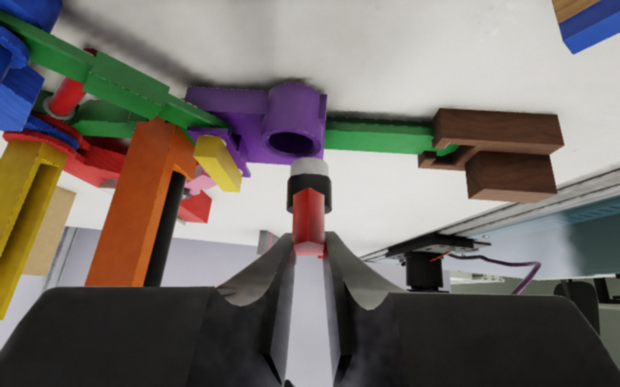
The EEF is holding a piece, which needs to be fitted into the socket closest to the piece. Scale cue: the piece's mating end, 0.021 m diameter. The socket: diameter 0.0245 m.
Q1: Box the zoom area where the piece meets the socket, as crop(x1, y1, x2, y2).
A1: crop(170, 70, 390, 290)
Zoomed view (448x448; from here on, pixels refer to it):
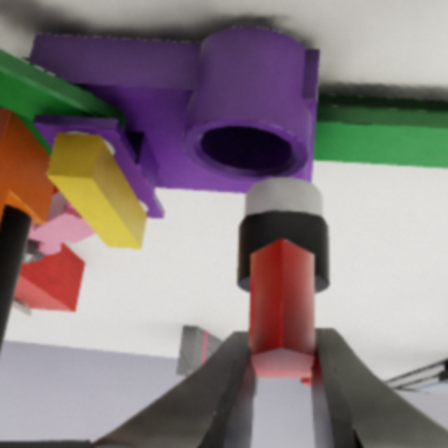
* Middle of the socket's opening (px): [245, 153]
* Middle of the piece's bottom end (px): [284, 191]
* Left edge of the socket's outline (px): [195, 148]
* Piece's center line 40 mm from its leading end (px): [282, 338]
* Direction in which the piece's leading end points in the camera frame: [0.01, -0.95, 0.33]
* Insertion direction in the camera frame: [0.08, -0.94, 0.33]
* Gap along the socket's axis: 9 mm
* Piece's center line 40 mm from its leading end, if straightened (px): [271, 338]
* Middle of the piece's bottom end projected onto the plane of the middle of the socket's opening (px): [286, 163]
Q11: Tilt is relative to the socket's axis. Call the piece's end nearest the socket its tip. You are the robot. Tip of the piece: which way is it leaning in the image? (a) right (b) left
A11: b
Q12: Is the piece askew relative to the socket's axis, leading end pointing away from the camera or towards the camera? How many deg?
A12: Towards, 0.2 degrees
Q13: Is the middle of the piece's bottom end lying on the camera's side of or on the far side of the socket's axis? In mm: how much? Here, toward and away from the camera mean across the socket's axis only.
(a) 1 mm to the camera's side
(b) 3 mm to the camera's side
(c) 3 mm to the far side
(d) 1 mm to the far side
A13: c
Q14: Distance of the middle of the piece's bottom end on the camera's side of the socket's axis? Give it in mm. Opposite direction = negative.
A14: -3
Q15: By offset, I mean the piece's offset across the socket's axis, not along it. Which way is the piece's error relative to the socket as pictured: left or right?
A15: Right
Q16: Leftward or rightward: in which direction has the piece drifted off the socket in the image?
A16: Rightward
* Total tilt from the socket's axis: 4.2 degrees
